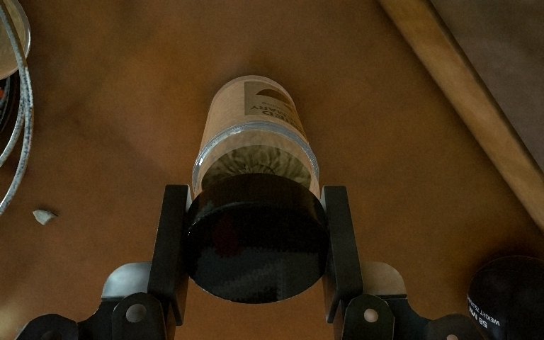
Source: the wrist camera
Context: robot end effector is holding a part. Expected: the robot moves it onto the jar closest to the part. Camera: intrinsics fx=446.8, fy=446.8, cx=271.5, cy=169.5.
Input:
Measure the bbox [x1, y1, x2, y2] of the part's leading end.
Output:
[185, 172, 326, 274]

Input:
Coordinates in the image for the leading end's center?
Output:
(256, 228)

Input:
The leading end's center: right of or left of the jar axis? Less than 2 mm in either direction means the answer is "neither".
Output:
neither

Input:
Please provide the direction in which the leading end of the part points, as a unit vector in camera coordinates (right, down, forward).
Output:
[-0.03, -0.60, 0.80]

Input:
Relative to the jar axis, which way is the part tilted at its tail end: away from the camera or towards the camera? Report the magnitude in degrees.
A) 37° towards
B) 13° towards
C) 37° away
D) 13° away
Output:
D

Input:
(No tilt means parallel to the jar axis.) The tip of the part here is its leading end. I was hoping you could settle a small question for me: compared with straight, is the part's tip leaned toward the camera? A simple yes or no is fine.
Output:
Yes

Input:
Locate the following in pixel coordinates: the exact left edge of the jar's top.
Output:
(193, 204)

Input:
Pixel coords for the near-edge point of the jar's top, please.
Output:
(254, 140)

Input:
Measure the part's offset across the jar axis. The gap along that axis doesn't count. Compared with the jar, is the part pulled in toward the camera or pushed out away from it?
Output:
Pushed out

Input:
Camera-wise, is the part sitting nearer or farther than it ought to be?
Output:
farther

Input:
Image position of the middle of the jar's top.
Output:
(257, 200)

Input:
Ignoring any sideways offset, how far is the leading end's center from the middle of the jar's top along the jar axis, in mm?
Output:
5.1 mm

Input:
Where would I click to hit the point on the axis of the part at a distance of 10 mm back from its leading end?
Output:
(256, 252)

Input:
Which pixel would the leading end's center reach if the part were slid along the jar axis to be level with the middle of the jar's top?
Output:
(255, 219)
